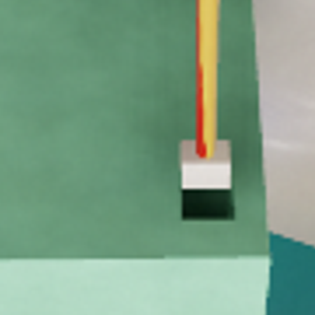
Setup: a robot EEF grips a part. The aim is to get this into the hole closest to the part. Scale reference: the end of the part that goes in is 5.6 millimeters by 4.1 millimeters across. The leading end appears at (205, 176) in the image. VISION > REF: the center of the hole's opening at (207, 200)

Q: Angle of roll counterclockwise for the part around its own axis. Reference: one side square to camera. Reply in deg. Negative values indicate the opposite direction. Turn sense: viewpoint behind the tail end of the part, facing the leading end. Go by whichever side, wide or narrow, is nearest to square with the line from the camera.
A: 3
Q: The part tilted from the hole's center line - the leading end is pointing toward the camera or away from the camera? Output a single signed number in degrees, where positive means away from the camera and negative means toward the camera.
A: -1
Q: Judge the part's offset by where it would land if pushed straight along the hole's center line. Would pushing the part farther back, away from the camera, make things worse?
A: Yes
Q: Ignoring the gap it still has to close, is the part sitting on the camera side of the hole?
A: No
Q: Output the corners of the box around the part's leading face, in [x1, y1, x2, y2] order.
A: [181, 162, 229, 190]
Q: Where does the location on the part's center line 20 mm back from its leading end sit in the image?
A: (207, 83)
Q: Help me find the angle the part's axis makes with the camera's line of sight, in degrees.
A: 29°
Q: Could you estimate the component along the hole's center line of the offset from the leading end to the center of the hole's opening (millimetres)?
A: 1.5 mm
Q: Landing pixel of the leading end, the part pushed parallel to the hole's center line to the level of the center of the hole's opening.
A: (204, 182)
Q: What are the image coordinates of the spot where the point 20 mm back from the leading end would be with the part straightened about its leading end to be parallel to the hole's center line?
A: (209, 85)
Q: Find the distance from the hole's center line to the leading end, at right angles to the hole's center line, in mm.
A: 2.3 mm
